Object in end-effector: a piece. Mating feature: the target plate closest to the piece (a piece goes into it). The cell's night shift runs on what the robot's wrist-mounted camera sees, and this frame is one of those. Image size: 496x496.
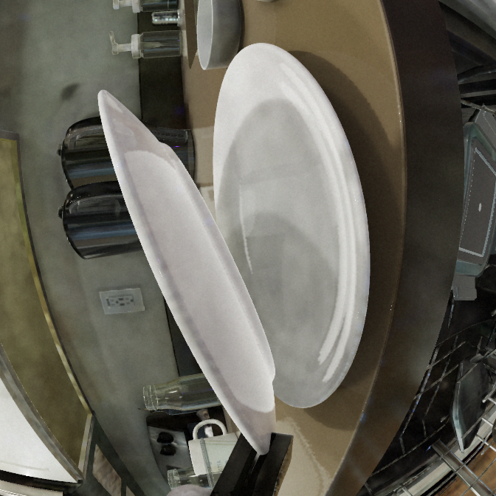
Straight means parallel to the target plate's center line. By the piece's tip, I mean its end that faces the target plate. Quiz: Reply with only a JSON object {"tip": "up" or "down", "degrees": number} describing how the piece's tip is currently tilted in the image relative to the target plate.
{"tip": "up", "degrees": 17}

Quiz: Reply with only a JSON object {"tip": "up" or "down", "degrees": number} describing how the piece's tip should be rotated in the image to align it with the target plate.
{"tip": "down", "degrees": 17}

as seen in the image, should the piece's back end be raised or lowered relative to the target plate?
it should be raised.

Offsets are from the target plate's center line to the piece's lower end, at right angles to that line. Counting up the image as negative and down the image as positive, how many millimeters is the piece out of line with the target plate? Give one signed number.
+15.5 mm

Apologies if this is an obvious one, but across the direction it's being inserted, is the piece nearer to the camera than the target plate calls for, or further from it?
nearer

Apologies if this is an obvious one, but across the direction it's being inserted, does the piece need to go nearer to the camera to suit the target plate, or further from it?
further
